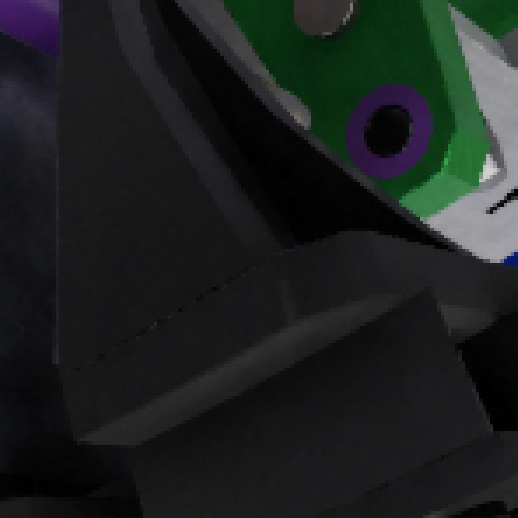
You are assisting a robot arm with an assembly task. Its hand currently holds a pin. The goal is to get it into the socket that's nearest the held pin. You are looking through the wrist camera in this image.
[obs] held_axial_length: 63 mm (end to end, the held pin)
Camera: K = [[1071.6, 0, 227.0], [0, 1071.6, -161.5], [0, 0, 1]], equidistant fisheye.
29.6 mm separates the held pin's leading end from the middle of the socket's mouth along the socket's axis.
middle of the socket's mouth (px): [389, 130]
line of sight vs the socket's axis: 32 degrees
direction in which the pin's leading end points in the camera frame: [0.68, 0.49, 0.55]
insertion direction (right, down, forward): [0.60, 0.44, 0.67]
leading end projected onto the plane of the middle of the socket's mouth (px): [387, 162]
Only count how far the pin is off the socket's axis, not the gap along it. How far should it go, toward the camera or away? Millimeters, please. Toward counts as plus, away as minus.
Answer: -3 mm
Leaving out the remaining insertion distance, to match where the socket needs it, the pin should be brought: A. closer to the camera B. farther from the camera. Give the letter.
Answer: B
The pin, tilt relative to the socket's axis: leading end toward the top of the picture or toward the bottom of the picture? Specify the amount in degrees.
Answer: Can't tell exactly from this view: probably between 29 degrees up and 7 degrees down. I'd look again from closer, or from another side.
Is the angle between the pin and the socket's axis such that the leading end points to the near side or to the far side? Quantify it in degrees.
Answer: Unclear from this view: probably between 21 degrees to the near side and 14 degrees to the far side. A closer look or another angle would help.
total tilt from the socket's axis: 9 degrees
